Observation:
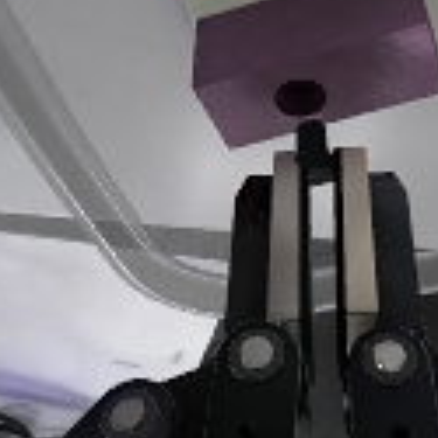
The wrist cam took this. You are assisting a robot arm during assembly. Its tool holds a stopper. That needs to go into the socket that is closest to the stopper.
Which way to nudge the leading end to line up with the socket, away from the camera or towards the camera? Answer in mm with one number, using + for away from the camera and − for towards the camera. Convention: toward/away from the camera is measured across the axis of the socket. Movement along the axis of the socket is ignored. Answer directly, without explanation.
0
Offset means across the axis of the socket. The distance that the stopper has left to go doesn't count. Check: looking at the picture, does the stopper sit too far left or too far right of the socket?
Too far right
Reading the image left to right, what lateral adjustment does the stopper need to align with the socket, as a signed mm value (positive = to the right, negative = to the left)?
-2 mm
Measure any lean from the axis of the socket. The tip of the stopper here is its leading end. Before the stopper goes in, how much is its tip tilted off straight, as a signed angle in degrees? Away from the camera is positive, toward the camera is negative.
-17°
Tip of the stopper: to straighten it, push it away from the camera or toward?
Away
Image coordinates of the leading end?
[310, 124]
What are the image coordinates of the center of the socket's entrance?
[300, 98]
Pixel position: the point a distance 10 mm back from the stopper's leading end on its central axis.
[314, 172]
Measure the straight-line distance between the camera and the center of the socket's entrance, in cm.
15.0 cm
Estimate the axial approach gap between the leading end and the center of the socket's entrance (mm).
7
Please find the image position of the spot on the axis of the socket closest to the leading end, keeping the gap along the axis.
[302, 125]
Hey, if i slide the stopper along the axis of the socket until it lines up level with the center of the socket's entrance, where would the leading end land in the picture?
[307, 97]
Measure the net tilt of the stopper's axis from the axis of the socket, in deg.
17
